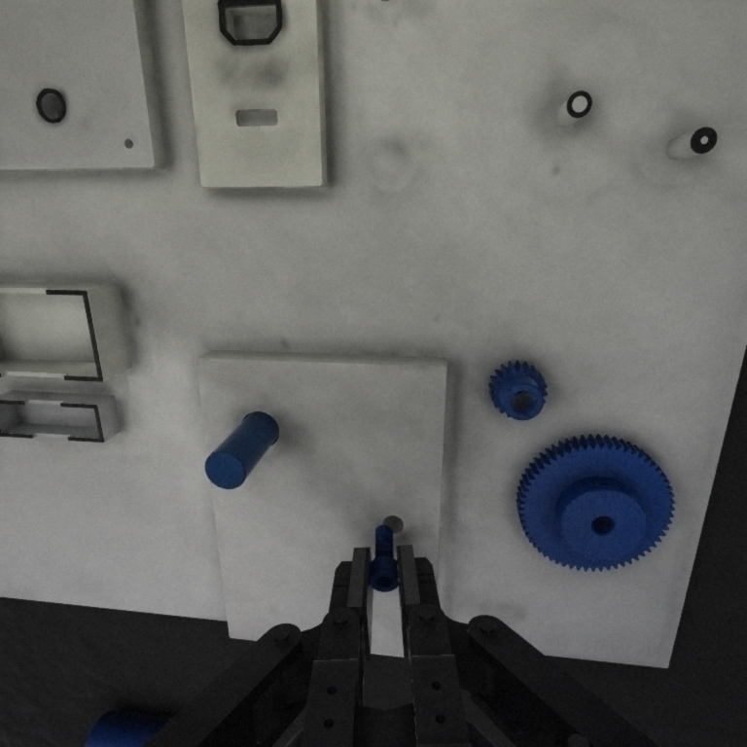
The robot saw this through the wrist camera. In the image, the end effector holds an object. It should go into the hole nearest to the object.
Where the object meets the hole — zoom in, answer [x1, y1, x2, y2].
[340, 470, 450, 580]
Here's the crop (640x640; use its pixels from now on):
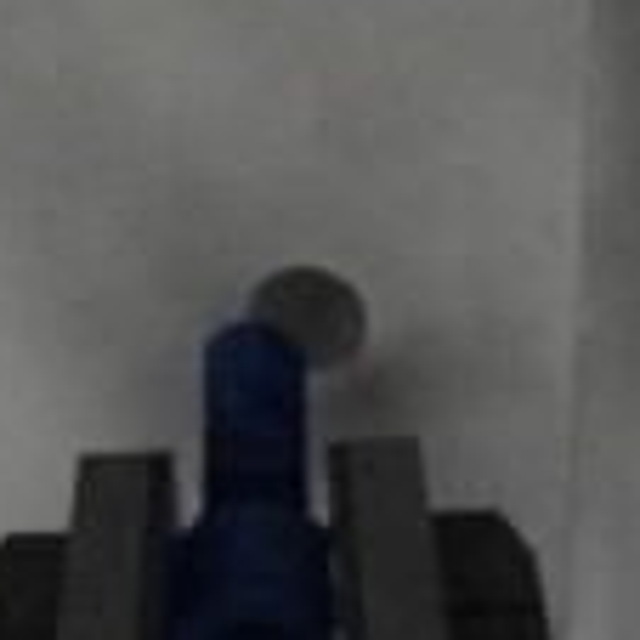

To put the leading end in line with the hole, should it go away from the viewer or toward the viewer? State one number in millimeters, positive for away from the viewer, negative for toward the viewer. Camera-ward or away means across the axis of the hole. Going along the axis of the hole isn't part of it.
-3.0

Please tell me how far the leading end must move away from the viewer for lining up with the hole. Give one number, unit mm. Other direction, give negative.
-3.0

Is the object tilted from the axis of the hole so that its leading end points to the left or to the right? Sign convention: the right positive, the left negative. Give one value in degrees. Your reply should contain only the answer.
-7.8

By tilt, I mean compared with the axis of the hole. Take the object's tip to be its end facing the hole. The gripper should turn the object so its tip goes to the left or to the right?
So the tip goes to the right.

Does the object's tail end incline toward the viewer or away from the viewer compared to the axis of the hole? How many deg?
away, 9.4°

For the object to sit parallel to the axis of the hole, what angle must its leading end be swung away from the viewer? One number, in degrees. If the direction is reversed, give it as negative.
9.4

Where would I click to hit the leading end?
[254, 355]

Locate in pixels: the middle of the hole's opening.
[306, 321]

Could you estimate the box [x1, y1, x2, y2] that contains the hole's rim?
[247, 269, 366, 372]

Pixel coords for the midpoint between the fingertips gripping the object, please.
[256, 622]

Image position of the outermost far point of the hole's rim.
[298, 370]

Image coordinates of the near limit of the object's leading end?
[261, 317]

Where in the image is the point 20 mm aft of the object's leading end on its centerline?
[255, 575]

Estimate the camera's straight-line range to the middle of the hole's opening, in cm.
22.1 cm

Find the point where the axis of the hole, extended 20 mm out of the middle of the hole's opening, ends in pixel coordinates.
[280, 495]

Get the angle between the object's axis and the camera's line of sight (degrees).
46.3°

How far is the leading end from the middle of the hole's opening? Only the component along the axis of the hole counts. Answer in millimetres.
1.3 mm

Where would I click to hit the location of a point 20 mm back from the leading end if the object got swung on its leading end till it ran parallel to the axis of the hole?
[222, 533]

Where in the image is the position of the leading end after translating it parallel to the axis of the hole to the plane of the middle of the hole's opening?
[256, 345]
